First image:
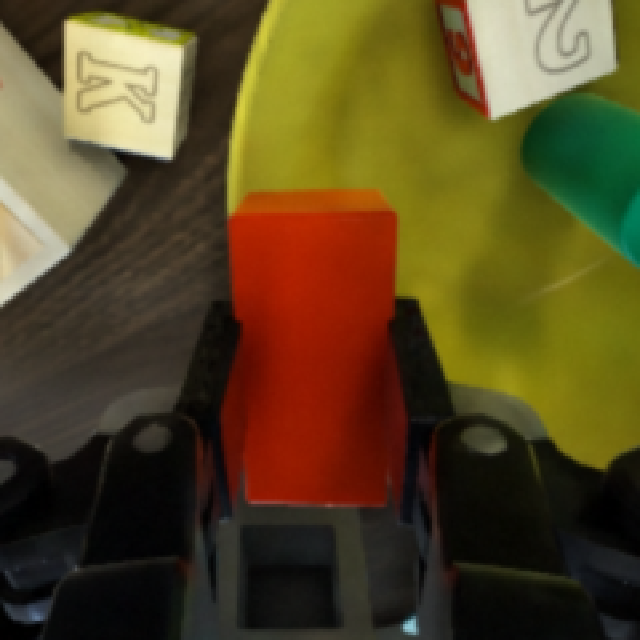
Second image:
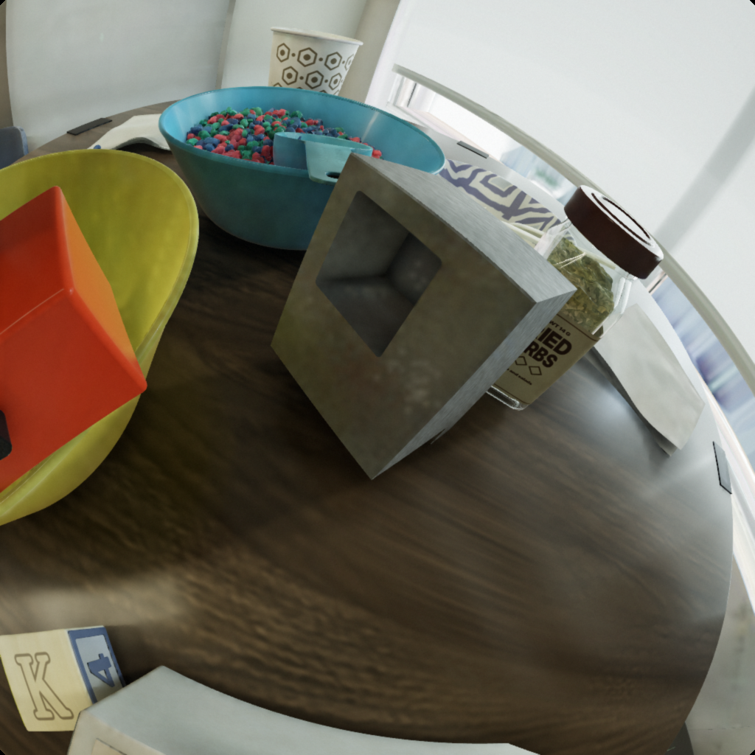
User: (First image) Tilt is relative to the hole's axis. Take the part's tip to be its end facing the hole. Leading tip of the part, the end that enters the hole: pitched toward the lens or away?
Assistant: Toward the lens

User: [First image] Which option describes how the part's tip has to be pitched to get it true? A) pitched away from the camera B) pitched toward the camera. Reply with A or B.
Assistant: A

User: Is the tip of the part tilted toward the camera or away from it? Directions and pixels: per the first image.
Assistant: toward

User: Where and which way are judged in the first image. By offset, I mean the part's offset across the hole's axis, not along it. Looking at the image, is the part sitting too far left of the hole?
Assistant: No

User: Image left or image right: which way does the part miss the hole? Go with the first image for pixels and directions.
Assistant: Image right

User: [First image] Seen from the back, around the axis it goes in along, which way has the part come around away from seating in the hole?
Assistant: Clockwise

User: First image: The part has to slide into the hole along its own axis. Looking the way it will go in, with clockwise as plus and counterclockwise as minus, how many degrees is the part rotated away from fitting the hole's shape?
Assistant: +4°

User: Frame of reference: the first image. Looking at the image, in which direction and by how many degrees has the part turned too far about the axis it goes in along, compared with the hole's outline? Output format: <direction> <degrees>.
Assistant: clockwise 4
